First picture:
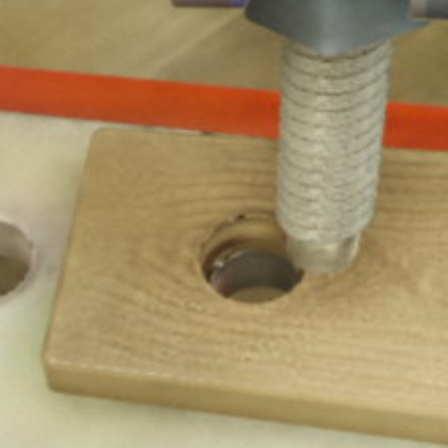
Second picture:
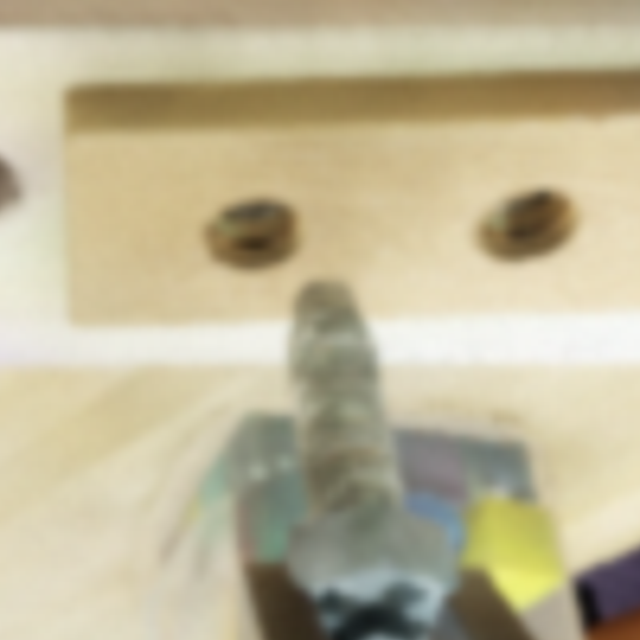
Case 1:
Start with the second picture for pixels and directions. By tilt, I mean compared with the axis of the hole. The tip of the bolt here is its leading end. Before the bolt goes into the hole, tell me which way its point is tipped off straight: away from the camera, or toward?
Away

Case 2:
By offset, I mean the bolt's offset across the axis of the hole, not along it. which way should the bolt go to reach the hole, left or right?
left

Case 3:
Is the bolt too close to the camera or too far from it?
Too far

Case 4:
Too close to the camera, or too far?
Too far.
